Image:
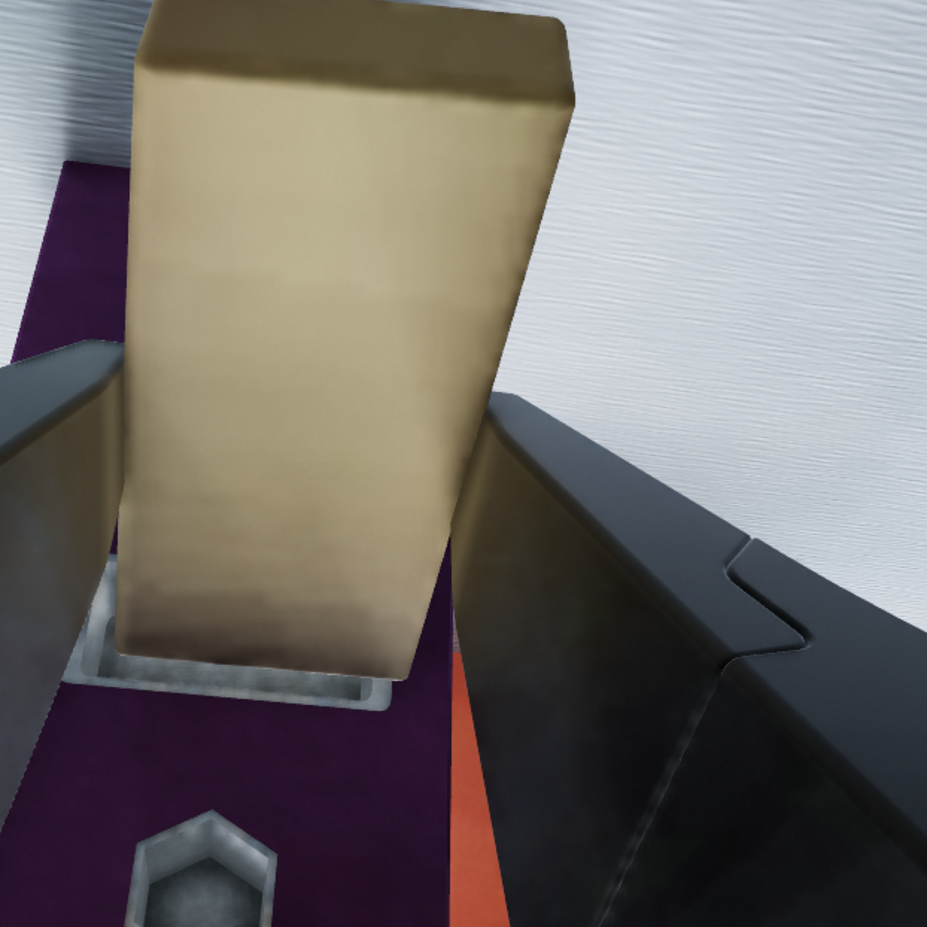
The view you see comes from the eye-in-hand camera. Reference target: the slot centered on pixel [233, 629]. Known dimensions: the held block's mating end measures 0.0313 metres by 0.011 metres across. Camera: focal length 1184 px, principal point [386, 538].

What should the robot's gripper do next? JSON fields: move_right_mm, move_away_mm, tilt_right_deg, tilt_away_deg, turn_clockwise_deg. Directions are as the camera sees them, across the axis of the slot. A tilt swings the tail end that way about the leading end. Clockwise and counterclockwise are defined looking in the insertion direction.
{"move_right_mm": -3.9, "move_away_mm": 12.1, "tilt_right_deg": 1, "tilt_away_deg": -8, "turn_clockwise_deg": 0}
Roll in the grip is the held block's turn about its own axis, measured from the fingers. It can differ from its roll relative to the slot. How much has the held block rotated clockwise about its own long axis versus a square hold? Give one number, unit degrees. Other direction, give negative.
0
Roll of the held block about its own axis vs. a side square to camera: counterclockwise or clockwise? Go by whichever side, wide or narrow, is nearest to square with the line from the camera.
Clockwise
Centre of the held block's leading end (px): [266, 629]
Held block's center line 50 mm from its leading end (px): [297, 249]
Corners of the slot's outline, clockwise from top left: [100, 560], [377, 587], [371, 702], [78, 675]
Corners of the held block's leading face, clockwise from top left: [130, 575], [409, 602], [408, 685], [112, 658]
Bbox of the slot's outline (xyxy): [78, 560, 377, 702]
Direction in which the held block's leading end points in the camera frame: [-0.12, 0.63, 0.76]
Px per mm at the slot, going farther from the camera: 6.9
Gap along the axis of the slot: 2.5 cm
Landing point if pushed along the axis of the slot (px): [257, 717]
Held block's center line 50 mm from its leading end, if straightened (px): [299, 318]
